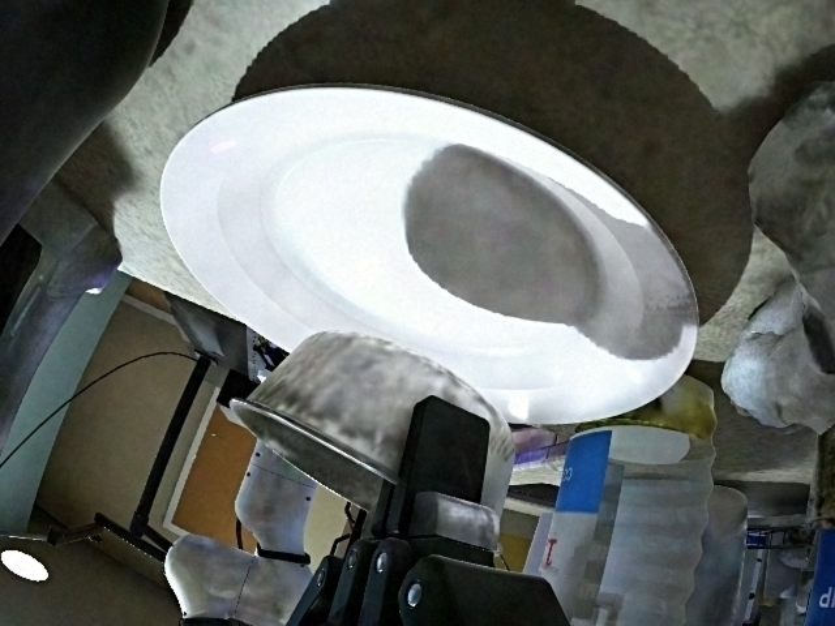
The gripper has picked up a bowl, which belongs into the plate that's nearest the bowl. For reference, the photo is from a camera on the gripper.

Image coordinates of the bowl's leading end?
(408, 399)

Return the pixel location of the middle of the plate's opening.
(403, 329)

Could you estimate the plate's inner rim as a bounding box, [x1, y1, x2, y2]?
[165, 94, 690, 419]

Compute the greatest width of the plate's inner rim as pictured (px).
549 px

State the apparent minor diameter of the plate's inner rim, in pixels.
287 px

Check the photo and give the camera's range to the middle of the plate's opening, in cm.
17.9 cm

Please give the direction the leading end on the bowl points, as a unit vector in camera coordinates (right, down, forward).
[0.44, -0.73, 0.52]

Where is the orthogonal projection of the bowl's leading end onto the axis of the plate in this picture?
(382, 391)

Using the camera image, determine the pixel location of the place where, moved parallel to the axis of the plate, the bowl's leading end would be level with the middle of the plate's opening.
(428, 336)

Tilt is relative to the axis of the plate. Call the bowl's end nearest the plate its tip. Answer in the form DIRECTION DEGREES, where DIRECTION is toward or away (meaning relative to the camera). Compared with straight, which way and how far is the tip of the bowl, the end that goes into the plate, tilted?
away 7

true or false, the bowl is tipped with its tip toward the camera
false

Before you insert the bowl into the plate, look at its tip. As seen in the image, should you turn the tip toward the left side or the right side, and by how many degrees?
The left side, 11 degrees

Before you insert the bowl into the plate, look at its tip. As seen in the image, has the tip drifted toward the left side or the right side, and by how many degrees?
The right side, 11 degrees
